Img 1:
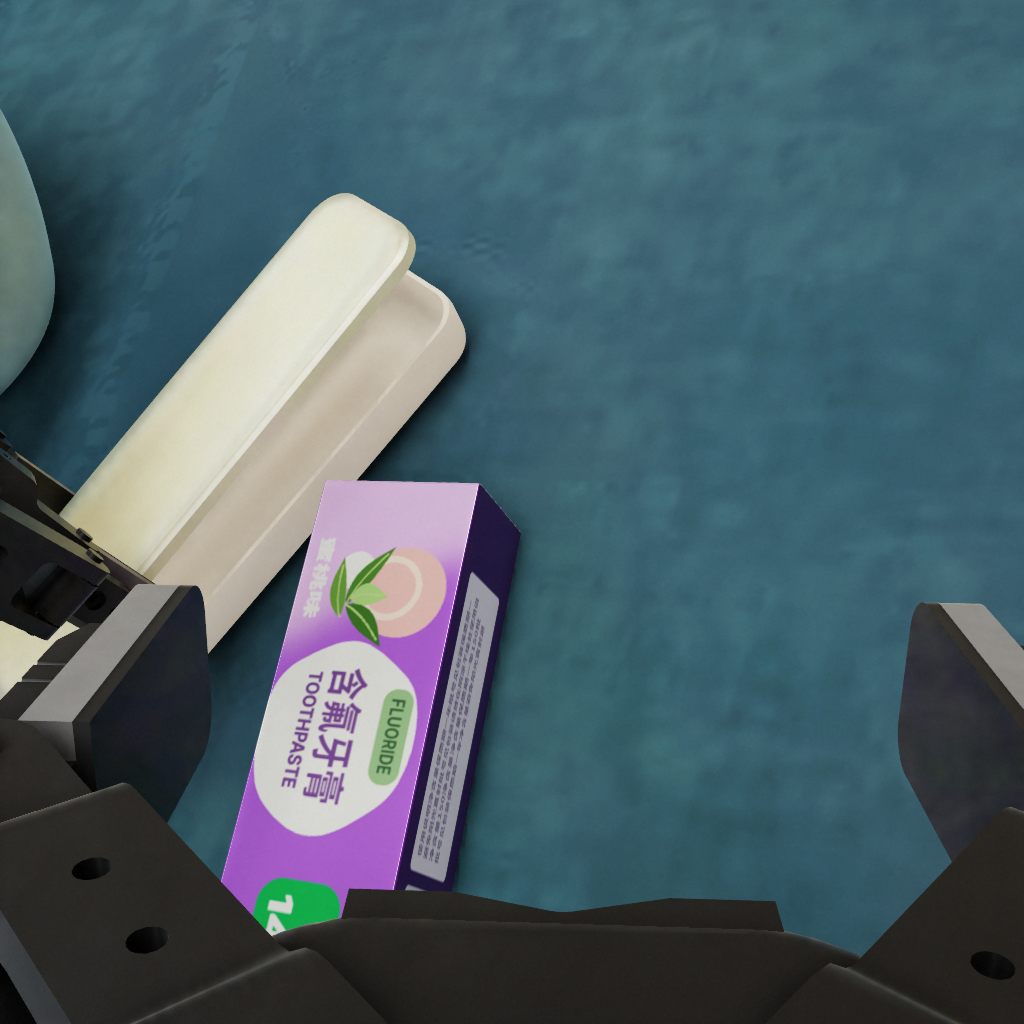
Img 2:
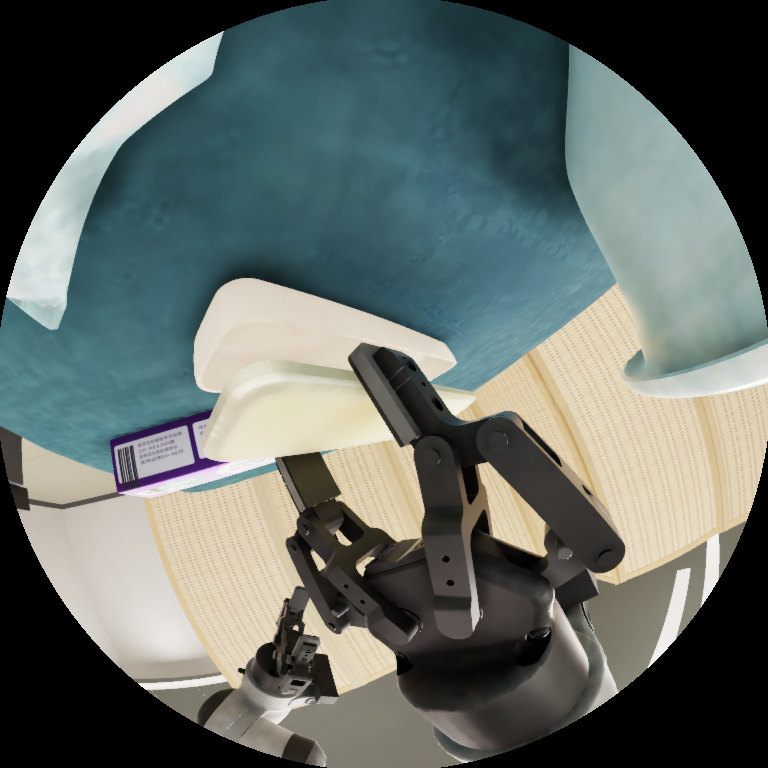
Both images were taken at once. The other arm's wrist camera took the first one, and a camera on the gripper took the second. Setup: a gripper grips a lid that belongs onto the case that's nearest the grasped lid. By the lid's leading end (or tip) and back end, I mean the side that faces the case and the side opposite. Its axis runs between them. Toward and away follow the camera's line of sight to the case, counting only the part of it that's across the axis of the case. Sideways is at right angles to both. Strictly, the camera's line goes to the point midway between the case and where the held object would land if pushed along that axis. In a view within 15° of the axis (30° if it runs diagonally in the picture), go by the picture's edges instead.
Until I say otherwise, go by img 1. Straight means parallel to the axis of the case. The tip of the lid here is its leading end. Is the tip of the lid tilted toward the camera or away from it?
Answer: toward

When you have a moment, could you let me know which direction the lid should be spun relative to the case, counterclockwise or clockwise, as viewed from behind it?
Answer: Counterclockwise

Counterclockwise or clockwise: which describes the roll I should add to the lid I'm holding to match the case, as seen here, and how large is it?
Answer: Counterclockwise, 2°.

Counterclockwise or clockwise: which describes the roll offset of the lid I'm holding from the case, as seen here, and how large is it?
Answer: Clockwise, 2°.
